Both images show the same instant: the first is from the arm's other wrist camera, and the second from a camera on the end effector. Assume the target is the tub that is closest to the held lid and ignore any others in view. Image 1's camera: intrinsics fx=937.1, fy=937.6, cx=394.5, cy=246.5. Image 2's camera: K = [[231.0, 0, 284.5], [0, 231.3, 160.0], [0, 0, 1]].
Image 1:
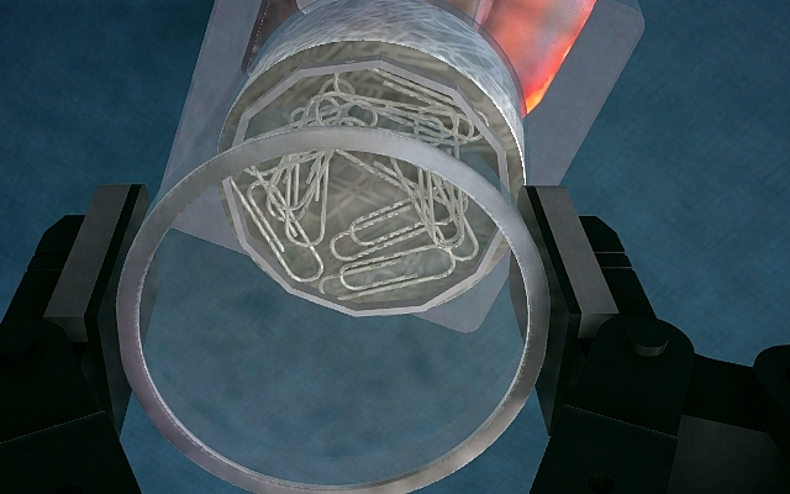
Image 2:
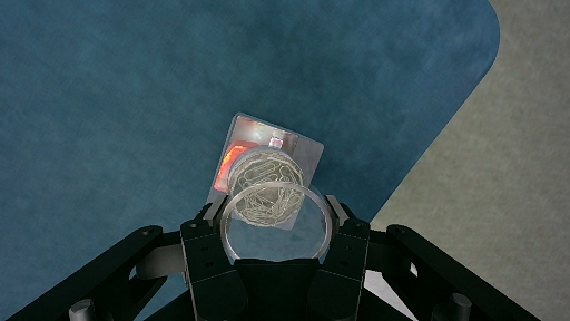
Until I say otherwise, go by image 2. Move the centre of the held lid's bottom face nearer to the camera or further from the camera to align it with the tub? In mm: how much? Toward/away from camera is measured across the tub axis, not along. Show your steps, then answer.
Image 2: leading end at (276, 219), tub at (268, 193)
Image 1: leading end at (335, 295), tub at (366, 199)
Let g be the gap along the axis, d the offset away from image 2's camera, and s the offset to the right in image 2
s ≈ -0.5 mm
In image 2 it looks 16.3 mm out along the axis: 0.38 g + 0.92 d = 16.3
In image 1 it looks 15.4 mm out along the axis: 0.5 g - 0.76 d + 0.41 s = 15.4
Solving: g = 35.7 mm, d = 3.0 mm
So: Nearer, 3.0 mm

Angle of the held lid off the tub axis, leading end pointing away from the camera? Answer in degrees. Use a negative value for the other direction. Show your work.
Leading end at (276, 219)
10 mm back along its center line: (276, 230)
If it were straight, that would be at (279, 228)
The difference has a component of 1.1 px further from the camera
At about 1.6 px/mm, that's 1.1 / 1.6 = 0.7 mm
Its tail end leans asin(0.7 / 10) = 4° that way, so its leading end points nearer to the camera
So: -4
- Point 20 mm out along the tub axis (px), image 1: (351, 256)
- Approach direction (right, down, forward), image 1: [0.10, -0.52, 0.85]
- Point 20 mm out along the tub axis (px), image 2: (272, 204)
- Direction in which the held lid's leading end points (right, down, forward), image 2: [-0.03, -0.35, 0.94]
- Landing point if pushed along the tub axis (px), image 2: (269, 196)
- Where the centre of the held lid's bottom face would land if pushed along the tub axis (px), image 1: (364, 185)

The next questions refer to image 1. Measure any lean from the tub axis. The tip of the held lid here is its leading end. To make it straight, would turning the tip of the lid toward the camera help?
Yes

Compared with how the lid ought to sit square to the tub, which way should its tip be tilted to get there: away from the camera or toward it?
Toward it
